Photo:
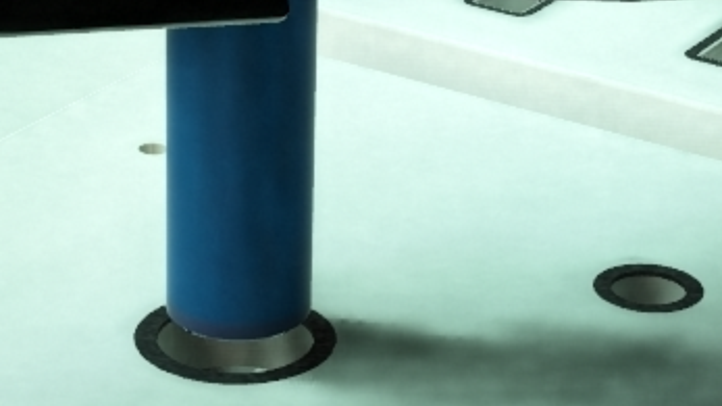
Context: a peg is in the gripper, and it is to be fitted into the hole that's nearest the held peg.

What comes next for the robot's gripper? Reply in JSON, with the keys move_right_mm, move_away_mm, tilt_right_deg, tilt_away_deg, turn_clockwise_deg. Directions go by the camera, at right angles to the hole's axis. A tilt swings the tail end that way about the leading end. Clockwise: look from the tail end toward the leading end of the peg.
{"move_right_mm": -0.3, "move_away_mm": 0.1, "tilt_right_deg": 0, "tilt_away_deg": 1, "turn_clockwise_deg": 0}
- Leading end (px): (238, 309)
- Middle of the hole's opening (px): (235, 336)
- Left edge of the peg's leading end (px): (166, 309)
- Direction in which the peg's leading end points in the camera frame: [-0.05, 0.91, 0.42]
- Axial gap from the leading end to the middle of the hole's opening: 3.3 mm
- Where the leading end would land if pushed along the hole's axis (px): (238, 337)
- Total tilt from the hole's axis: 1°
